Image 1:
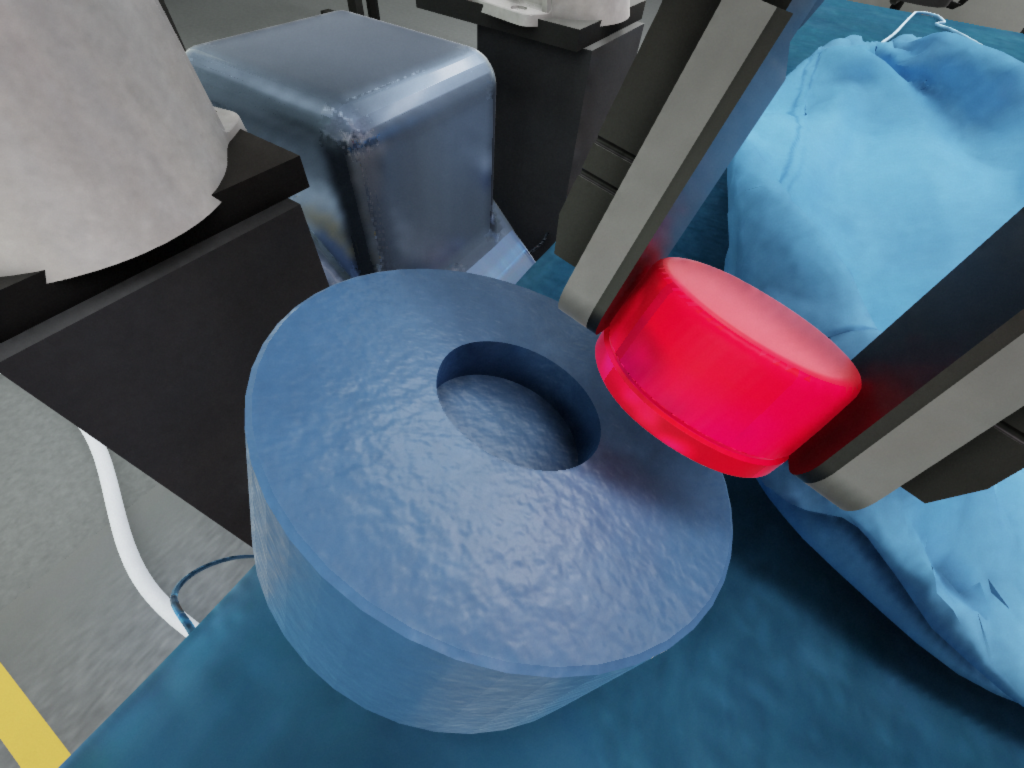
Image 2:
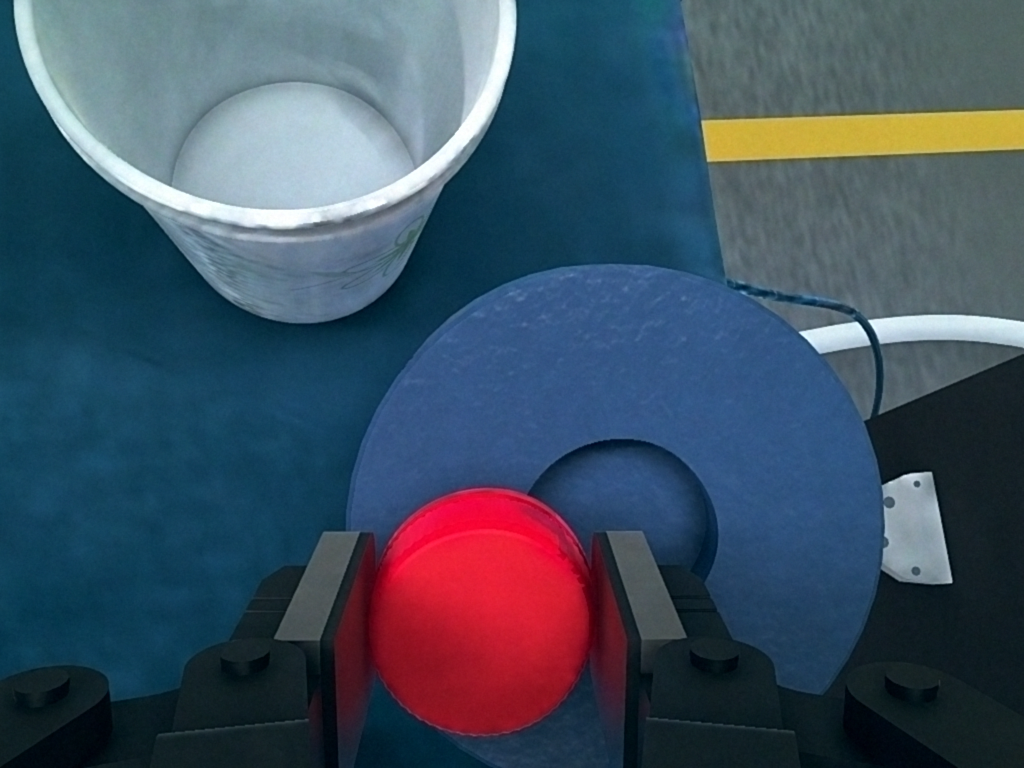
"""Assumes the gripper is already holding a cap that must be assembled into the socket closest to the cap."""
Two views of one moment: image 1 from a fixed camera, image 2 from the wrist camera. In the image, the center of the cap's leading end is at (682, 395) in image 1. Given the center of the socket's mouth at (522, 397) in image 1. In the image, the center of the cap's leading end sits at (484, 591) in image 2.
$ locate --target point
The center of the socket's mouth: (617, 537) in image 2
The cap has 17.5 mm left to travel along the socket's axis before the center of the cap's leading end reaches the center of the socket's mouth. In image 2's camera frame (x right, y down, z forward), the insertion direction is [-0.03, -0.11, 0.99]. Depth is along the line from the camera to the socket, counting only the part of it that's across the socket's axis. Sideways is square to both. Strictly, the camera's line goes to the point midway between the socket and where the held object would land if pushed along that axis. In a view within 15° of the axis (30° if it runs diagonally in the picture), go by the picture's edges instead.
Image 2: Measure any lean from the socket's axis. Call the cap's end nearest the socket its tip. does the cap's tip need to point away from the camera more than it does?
yes

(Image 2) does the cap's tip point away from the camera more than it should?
no

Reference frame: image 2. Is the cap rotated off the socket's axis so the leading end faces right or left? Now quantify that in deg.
right, 1.6°

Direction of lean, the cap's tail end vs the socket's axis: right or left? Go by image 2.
left
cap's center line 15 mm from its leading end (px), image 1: (751, 317)
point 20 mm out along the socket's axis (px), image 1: (568, 311)
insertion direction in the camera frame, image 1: [-0.35, 0.70, 0.62]
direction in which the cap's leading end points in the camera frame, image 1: [-0.39, 0.71, 0.58]
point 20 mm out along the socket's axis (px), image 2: (634, 571)
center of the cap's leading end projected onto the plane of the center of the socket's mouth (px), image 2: (483, 559)
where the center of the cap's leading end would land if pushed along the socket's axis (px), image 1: (625, 461)

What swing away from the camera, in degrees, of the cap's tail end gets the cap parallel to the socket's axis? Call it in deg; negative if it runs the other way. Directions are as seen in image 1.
-3.0

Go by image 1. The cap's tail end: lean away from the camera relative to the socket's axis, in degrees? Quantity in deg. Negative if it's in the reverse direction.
3.0
